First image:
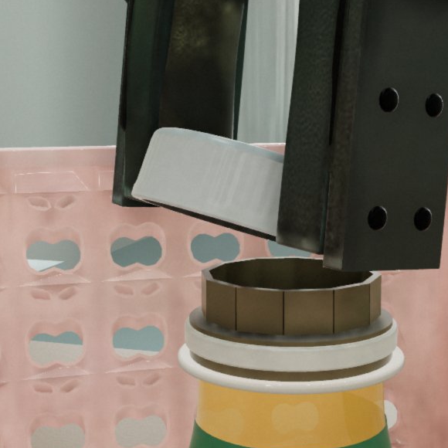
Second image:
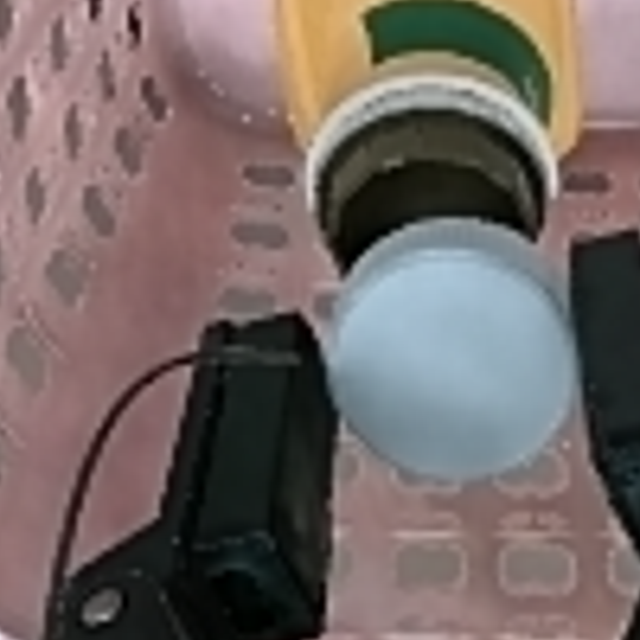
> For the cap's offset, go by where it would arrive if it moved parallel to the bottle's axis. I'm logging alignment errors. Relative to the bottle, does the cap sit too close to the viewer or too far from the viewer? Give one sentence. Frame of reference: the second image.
It sits too far from the viewer.
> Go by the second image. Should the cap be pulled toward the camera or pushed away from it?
pulled
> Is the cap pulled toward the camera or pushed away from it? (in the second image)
pushed
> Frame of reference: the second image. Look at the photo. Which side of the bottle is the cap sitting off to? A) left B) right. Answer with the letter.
B
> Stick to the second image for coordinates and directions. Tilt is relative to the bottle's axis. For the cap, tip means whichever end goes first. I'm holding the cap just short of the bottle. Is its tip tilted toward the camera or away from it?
Away from the camera.
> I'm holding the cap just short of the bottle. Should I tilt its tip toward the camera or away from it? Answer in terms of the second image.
Toward the camera.
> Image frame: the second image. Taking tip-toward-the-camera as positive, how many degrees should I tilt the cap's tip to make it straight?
19 degrees
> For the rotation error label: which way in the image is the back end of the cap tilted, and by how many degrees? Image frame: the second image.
Left, 4°
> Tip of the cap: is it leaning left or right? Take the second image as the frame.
Right.
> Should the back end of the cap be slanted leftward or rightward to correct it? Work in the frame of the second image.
It should be slanted rightward.
